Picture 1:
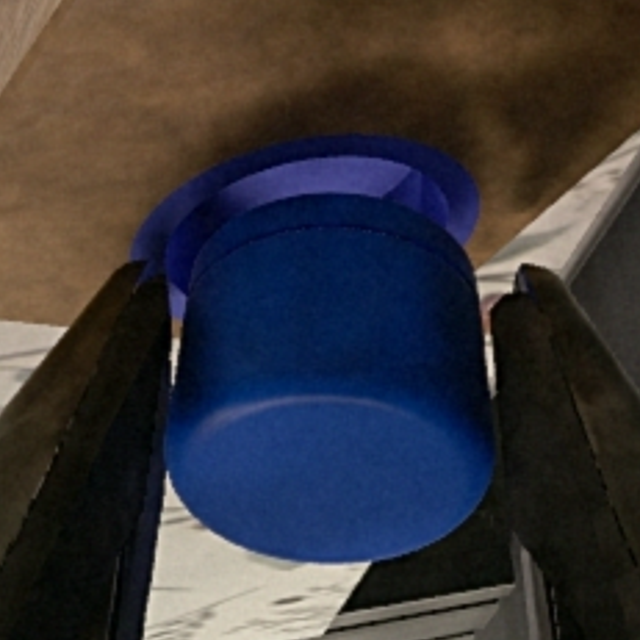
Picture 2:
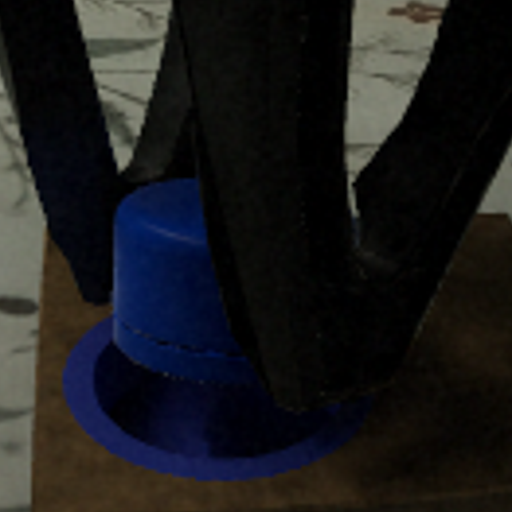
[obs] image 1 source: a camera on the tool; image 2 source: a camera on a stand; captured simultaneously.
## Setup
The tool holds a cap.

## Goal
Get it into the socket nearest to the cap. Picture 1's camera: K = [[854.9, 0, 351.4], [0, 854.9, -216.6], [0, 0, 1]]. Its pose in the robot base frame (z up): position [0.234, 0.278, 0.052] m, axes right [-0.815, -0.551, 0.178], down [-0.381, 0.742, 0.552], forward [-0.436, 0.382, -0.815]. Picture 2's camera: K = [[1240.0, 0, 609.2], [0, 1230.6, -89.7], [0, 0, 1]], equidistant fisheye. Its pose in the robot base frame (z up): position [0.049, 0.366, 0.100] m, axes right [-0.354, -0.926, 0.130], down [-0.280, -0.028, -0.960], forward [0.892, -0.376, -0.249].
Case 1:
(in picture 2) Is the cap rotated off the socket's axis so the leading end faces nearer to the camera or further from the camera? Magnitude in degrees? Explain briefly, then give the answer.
If it were straight, the cap would be seen about 54° from end-on
It's seen about 69° from end-on
Its tail end leans 69 - 54 = 15° further from the camera, so its leading end points nearer to the camera
Answer: Nearer, 15 degrees

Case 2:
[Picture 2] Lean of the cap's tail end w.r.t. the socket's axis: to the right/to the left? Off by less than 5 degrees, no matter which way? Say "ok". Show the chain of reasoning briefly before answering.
Leading end at (235, 338)
10 mm back along its center line: (236, 262)
If it were straight, that would be at (234, 271)
The difference has a component of 1.8 px to the right
At about 8.27 px/mm, that's 1.8 / 8.27 = 0.2 mm
Its tail end leans asin(0.2 / 10) = 1° that way, so its leading end points to the left
Answer: ok
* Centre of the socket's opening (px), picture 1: (310, 242)
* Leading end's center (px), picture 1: (333, 292)
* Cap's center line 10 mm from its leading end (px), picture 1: (331, 393)
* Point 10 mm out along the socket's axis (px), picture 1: (323, 339)
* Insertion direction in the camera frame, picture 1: [-0.18, -0.55, 0.81]
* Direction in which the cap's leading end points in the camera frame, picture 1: [0.00, -0.41, 0.91]
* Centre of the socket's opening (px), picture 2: (218, 377)
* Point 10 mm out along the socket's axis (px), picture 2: (216, 313)
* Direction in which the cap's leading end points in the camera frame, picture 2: [-0.08, 1.00, 0.01]
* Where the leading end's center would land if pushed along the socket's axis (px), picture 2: (236, 379)
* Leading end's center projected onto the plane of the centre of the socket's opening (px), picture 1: (324, 232)
